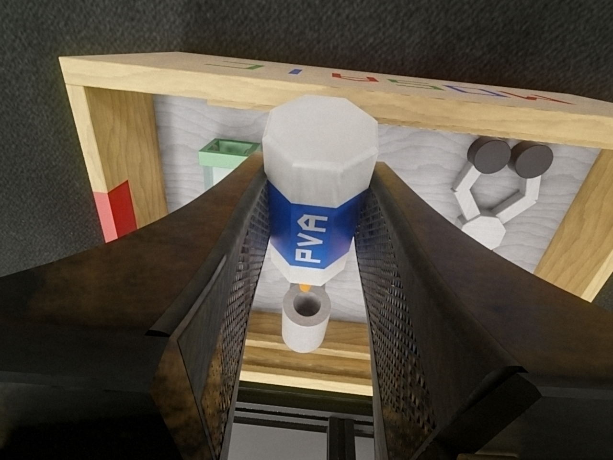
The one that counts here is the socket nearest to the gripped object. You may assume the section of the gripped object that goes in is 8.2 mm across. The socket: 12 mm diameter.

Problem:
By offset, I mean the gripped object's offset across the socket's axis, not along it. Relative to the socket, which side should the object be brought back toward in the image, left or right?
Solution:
Right

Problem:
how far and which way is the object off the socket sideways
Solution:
1.7 mm left

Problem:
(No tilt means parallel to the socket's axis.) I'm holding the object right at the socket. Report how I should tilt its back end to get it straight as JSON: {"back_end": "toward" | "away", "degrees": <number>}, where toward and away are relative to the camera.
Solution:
{"back_end": "away", "degrees": 5}

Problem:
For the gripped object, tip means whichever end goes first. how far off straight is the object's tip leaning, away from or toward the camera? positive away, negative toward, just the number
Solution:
+5°

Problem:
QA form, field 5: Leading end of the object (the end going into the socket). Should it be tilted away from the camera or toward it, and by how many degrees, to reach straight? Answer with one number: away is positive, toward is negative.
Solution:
-5°

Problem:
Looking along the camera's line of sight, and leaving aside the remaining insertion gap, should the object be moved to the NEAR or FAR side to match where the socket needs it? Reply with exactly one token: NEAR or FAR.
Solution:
NEAR

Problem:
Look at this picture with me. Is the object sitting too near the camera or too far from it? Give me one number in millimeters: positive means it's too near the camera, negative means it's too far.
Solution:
-1.0 mm
